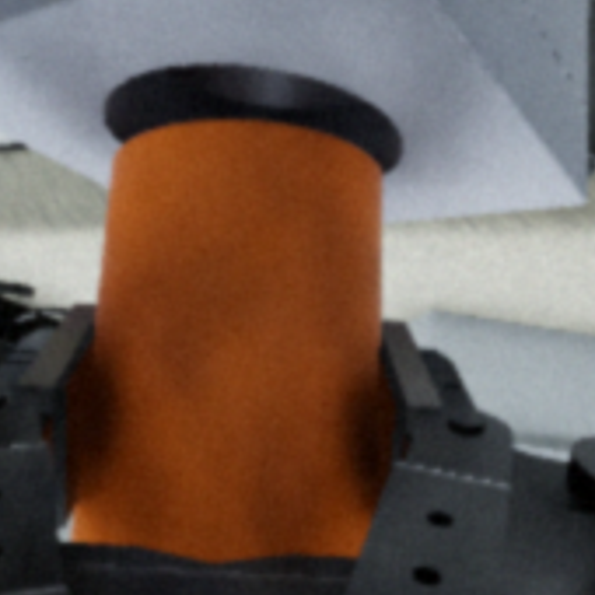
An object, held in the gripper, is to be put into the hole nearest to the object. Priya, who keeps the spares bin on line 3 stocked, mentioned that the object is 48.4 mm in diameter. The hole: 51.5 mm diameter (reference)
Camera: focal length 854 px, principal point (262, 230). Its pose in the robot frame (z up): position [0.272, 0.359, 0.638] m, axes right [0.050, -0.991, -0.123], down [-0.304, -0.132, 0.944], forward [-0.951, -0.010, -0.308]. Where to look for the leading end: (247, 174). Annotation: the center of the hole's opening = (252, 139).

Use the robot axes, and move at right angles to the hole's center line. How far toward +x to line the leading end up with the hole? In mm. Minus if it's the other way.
4.9
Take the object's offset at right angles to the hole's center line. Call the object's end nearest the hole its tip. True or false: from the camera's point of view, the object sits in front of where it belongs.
False
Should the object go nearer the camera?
Yes
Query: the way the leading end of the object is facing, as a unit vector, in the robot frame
[0.01, 0.07, -1.00]
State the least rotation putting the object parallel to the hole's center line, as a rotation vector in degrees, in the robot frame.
[-4, 1, 0]
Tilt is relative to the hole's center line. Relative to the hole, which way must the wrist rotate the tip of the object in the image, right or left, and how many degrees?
Right, 4.2 degrees
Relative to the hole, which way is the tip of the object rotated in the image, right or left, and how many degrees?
Left, 4.2 degrees
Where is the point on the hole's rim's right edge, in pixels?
(399, 160)
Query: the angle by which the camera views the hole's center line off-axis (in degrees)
66.1°
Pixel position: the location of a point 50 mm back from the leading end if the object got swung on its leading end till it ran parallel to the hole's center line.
(208, 458)
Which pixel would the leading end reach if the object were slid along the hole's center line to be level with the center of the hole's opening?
(251, 150)
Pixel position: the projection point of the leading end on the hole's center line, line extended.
(248, 164)
